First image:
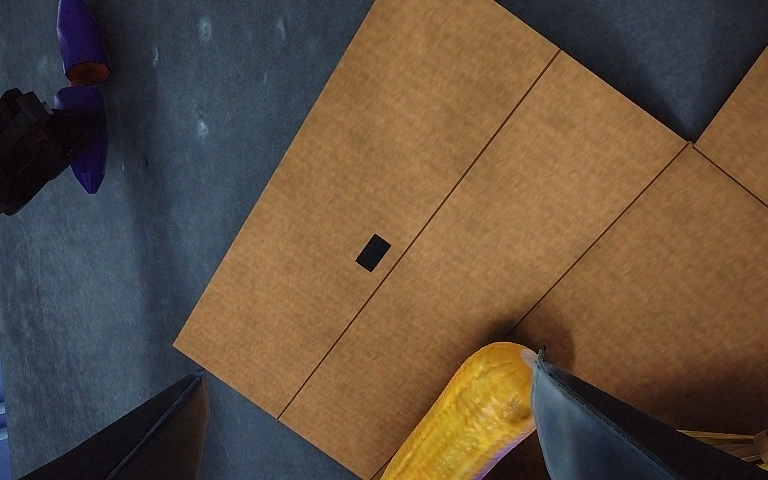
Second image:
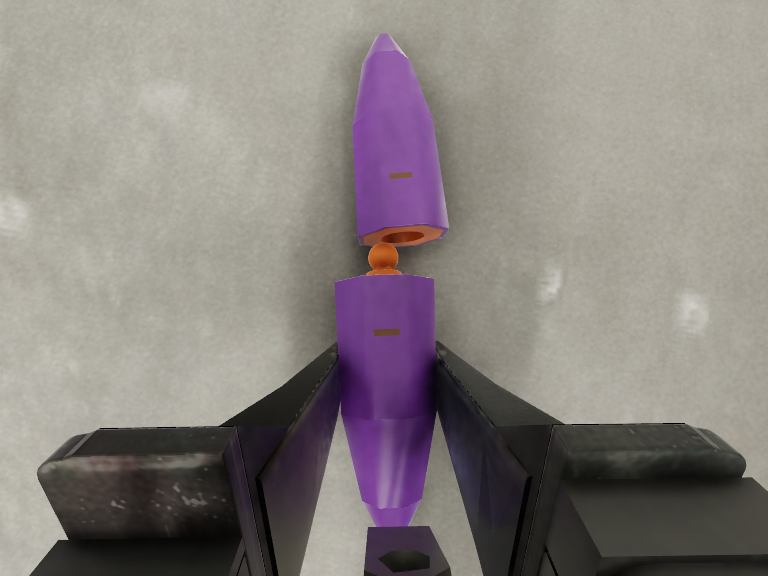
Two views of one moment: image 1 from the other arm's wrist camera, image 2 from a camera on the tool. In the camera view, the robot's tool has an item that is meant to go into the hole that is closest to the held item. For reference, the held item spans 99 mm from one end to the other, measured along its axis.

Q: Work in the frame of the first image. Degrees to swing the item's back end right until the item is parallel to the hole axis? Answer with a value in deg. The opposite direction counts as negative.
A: 5

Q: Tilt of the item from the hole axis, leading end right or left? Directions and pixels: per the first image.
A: right
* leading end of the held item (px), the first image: (77, 80)
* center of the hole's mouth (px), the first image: (89, 73)
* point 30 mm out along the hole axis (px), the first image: (97, 105)
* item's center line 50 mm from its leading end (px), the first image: (84, 135)
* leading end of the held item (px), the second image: (382, 243)
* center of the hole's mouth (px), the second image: (402, 237)
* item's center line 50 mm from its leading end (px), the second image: (387, 383)
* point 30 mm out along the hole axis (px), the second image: (409, 314)
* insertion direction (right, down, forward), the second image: [-0.09, -0.99, 0.09]
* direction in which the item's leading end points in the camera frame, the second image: [-0.03, -0.99, 0.15]
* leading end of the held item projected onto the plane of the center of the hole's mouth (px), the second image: (382, 234)
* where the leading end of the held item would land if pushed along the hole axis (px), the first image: (76, 77)

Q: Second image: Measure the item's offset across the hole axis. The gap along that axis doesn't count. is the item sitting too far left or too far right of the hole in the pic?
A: too far left

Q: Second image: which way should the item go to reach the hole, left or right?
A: right
